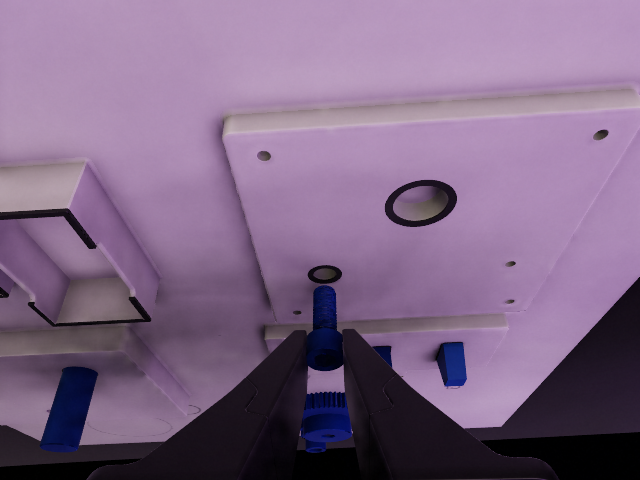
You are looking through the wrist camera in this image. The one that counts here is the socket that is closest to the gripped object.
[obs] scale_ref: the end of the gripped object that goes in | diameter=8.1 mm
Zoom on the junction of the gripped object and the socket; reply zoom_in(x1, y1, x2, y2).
zoom_in(210, 220, 390, 400)
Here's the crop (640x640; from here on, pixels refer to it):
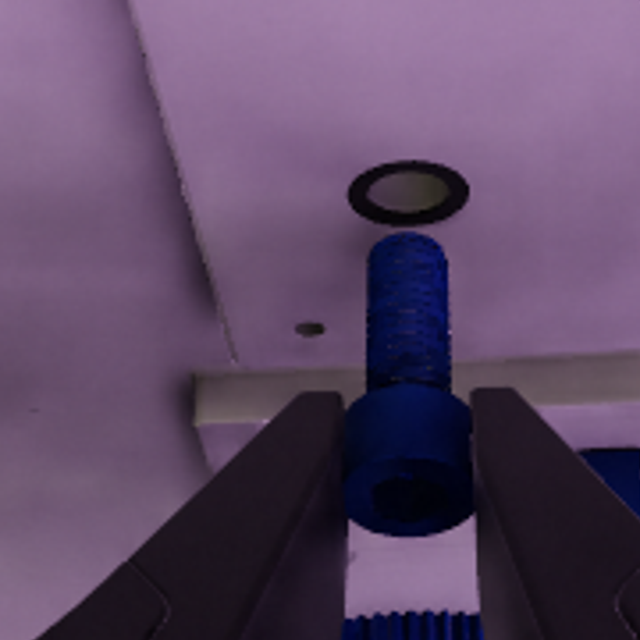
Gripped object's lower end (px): [407, 259]
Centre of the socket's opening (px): [408, 194]
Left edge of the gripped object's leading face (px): [367, 260]
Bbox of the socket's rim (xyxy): [367, 172, 449, 216]
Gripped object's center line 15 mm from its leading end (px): [408, 378]
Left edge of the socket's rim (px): [366, 196]
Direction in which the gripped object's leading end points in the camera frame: [0.00, -0.66, 0.75]
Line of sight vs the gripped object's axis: 48 deg
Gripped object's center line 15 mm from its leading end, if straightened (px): [413, 395]
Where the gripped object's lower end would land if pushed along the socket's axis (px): [404, 177]
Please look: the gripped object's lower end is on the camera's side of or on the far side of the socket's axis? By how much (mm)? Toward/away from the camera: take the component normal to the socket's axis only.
3 mm to the camera's side
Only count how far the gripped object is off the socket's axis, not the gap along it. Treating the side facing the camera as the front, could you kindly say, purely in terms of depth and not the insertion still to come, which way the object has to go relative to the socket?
Toward the back
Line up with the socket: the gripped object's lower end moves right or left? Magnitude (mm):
0 mm
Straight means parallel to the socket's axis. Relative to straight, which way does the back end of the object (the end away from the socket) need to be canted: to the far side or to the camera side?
Far side
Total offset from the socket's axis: 4 mm
